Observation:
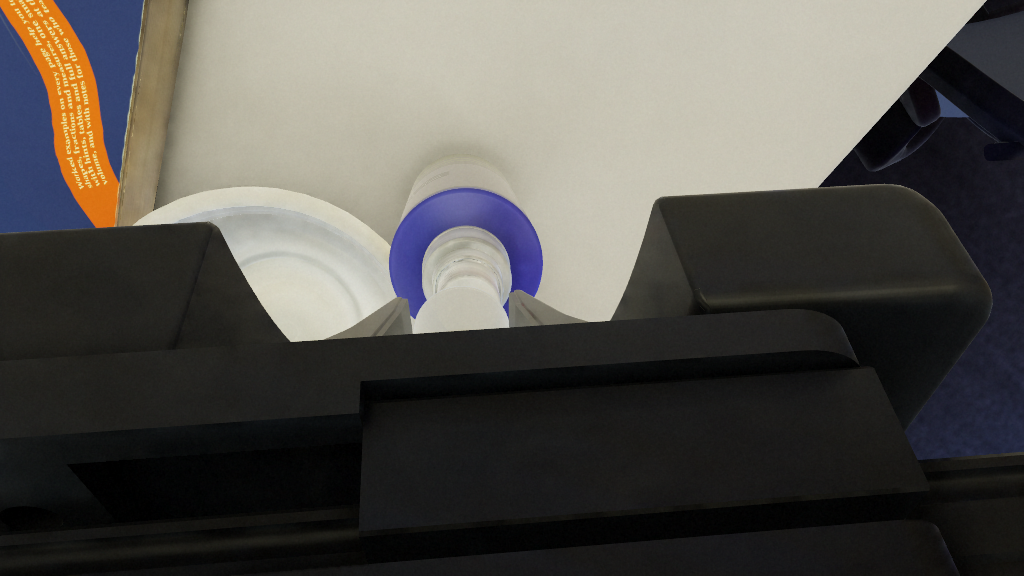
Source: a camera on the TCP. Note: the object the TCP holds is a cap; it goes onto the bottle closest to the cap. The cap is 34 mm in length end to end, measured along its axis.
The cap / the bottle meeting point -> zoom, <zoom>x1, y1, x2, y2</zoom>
<zoom>380, 220, 540, 380</zoom>
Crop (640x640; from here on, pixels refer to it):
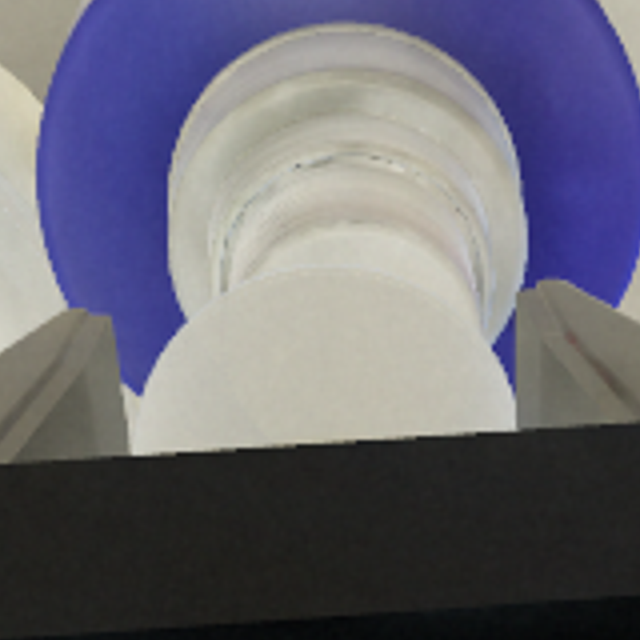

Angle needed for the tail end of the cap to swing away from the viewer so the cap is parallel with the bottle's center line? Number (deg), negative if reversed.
0

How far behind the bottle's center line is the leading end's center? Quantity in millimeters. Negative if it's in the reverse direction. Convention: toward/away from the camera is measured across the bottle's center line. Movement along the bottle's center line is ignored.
-2
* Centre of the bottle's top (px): (355, 350)
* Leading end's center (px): (328, 449)
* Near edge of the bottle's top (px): (346, 222)
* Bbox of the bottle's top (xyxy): [225, 223, 484, 474]
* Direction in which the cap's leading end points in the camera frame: [-0.07, -0.24, 0.97]
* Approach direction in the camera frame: [-0.08, -0.25, 0.97]
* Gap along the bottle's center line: 28 mm
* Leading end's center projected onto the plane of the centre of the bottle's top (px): (321, 324)
